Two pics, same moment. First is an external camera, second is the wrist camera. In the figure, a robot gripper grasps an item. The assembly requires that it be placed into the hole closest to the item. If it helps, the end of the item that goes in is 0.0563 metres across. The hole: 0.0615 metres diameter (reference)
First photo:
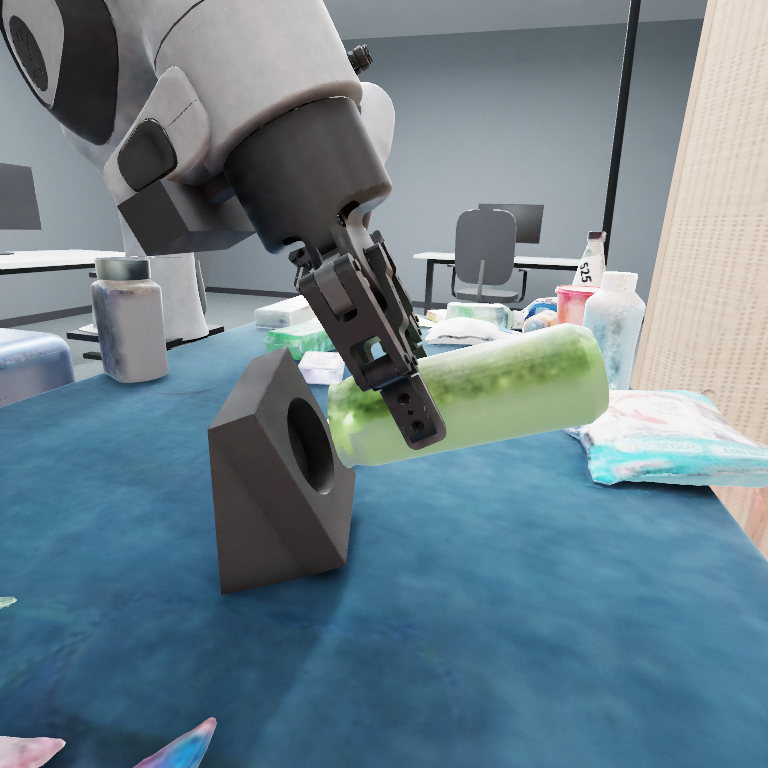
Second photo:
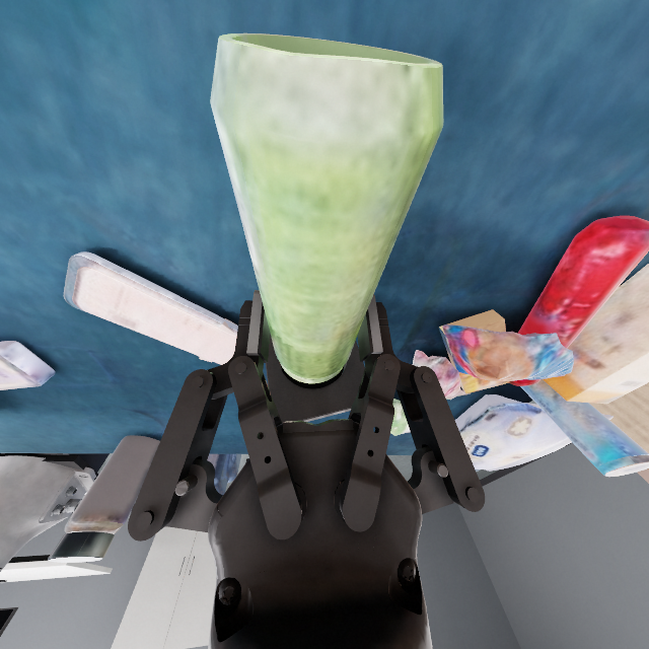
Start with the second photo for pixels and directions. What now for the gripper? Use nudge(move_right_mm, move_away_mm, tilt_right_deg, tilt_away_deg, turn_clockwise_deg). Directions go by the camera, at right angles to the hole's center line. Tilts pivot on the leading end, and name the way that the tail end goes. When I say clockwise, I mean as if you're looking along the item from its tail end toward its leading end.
nudge(0.6, 6.1, 0, -7, 0)
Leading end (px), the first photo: (341,424)
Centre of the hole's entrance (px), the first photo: (312,445)
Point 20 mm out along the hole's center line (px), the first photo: (342,435)
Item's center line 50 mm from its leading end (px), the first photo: (421,407)
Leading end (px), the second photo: (312,351)
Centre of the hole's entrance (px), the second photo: (313,353)
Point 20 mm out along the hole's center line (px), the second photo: (314,345)
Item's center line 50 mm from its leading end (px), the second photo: (315,313)
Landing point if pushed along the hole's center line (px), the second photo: (312,360)
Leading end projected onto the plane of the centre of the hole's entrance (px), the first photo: (308,435)
